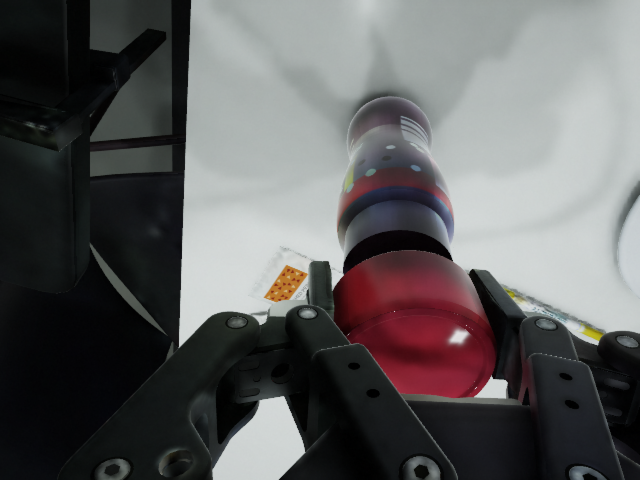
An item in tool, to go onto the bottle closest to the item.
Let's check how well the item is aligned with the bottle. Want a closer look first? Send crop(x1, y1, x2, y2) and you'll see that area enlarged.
crop(320, 200, 560, 440)
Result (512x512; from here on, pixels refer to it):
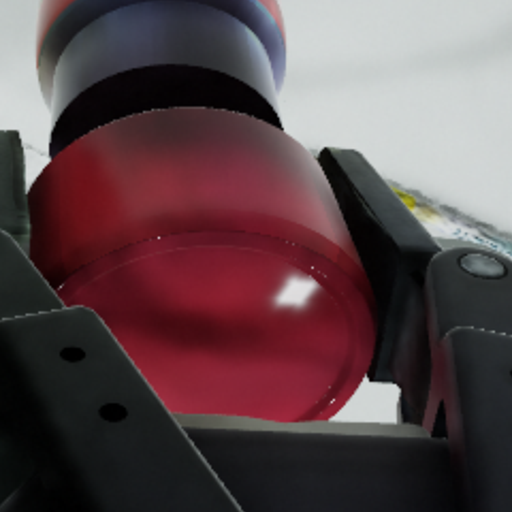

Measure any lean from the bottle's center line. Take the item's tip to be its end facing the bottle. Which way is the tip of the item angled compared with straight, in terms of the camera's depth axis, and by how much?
Away from the camera, 7.9°

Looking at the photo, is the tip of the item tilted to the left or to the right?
To the left.

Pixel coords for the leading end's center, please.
(172, 233)

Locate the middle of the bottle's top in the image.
(165, 154)

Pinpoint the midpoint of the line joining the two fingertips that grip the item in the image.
(164, 181)

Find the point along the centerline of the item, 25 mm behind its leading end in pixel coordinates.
(191, 349)

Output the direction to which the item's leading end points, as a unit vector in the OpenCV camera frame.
[0.04, -0.54, 0.84]

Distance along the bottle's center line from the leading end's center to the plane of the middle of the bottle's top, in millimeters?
18.5 mm

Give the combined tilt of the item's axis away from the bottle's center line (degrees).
8.5°
